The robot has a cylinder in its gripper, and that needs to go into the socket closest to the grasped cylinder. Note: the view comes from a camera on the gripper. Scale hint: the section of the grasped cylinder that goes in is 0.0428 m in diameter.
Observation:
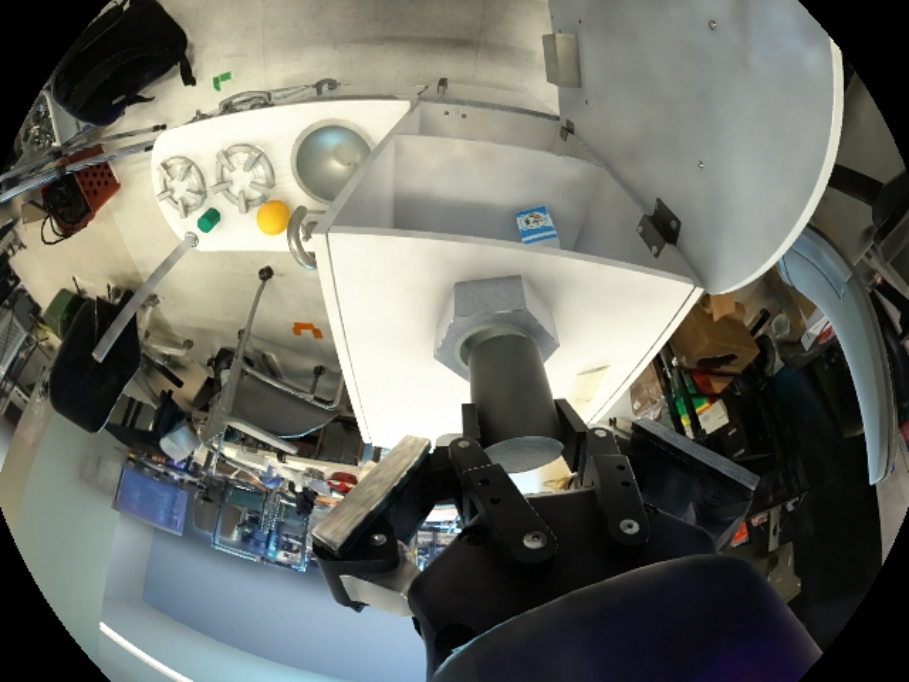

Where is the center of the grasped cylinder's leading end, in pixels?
(504,358)

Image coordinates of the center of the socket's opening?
(496,352)

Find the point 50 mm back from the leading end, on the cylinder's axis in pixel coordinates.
(517,435)

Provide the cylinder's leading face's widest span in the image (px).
72 px

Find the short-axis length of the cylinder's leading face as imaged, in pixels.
46 px

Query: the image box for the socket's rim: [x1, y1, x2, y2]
[459, 327, 532, 373]

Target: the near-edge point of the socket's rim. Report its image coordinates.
(493,327)

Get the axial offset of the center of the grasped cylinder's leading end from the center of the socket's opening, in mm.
7 mm

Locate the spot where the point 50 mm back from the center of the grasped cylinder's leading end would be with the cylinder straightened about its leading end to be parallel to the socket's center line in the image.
(509,437)

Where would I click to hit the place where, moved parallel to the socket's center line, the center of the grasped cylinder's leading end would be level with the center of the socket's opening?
(503,349)

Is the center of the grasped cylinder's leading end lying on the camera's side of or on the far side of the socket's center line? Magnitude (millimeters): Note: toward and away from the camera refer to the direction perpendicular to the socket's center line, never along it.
camera's side, 2 mm

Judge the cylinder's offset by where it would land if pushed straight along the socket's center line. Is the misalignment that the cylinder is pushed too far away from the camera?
No

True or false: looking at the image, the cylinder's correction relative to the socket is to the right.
False
